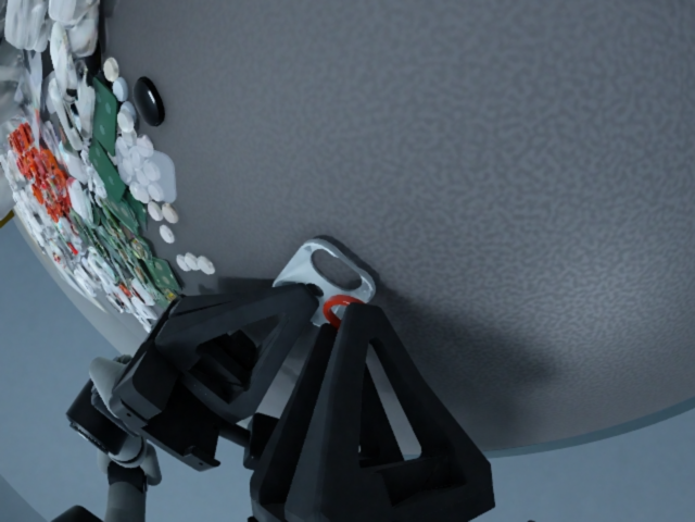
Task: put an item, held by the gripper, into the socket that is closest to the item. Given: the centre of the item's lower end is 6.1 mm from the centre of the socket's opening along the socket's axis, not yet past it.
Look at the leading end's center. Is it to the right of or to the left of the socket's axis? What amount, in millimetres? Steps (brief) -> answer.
Leading end at (356, 315), socket at (317, 290)
Gap along the axis ≈ 6.1 mm
Pushed straight in, it lands at (361, 305)
Its miss has a component of 45.7 px to the right
Scale that way ≈ 2.27 px/mm
Offset = 45.7 / 2.27 = 20.1 mm
Answer: Right, 20.1 mm
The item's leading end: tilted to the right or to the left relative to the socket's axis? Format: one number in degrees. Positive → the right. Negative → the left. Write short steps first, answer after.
Leading end at (356, 315)
10 mm back along its center line: (349, 334)
If it were straight, that would be at (347, 334)
The difference has a component of 1.6 px to the right
At about 2.48 px/mm, that's 1.6 / 2.48 = 0.6 mm
Its tail end leans asin(0.6 / 10) = 3° that way, so its leading end points to the left
Answer: -3
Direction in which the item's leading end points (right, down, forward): [0.32, -0.66, 0.68]
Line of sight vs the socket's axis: 55°
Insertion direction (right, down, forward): [0.38, -0.63, 0.68]
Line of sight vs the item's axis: 56°
